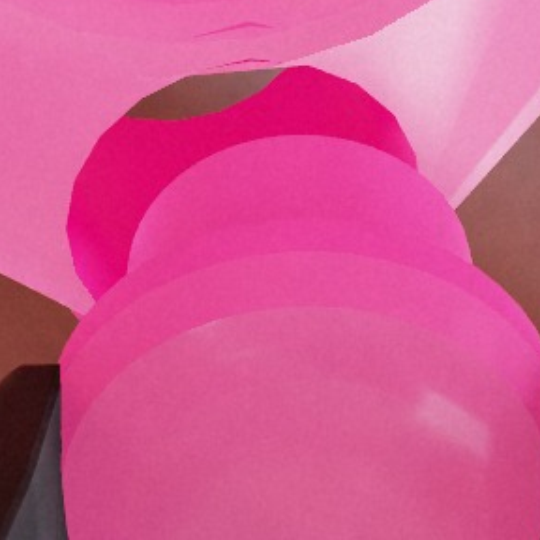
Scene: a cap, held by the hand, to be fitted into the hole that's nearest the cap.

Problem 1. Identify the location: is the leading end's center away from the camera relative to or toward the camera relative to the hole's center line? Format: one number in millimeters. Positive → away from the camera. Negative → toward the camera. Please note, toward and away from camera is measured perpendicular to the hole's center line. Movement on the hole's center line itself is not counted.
1
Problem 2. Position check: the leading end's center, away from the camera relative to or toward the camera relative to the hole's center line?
Away
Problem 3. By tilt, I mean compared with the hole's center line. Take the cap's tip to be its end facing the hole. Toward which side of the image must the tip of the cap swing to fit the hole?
Left
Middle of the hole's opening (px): (245, 211)
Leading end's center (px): (299, 278)
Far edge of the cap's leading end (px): (341, 406)
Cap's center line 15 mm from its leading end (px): (304, 438)
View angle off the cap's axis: 37.4°
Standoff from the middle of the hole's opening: 8 mm
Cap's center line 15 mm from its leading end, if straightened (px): (353, 432)
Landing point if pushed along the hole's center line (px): (275, 210)
